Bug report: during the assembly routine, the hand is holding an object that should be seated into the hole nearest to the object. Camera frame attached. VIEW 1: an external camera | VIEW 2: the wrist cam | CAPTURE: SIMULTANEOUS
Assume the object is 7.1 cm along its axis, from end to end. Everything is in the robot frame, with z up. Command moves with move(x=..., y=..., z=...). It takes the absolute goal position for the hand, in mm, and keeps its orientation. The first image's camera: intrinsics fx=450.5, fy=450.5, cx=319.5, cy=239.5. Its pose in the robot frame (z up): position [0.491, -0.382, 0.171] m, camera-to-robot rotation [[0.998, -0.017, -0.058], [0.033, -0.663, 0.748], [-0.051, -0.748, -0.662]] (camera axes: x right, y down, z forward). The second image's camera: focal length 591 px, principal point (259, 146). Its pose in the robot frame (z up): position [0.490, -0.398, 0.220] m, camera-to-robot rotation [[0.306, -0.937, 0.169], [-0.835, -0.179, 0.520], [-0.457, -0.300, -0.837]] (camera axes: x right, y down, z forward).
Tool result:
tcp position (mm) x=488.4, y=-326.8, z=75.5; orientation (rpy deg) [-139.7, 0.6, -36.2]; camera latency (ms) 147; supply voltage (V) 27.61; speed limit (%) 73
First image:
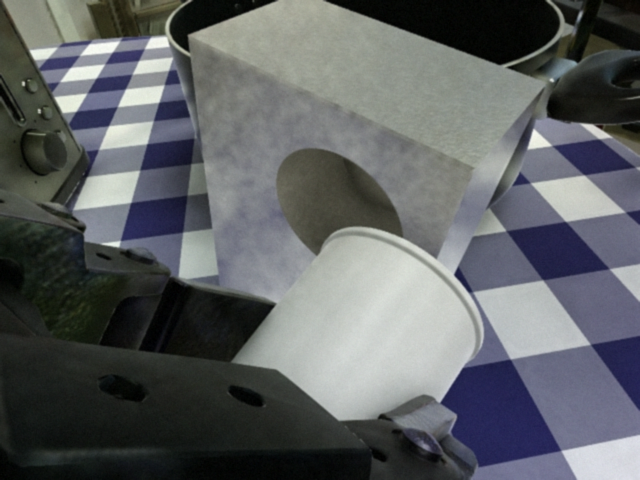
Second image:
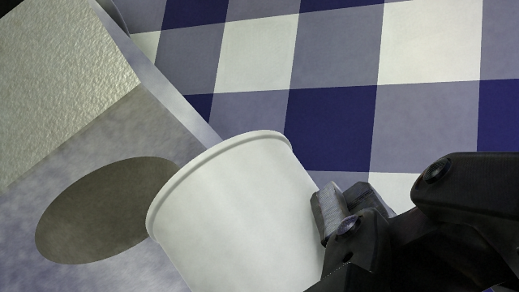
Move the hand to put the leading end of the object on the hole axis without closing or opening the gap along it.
move(x=461.3, y=-308.2, z=74.3)

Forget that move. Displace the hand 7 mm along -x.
move(x=481.4, y=-326.8, z=75.5)

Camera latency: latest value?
147 ms
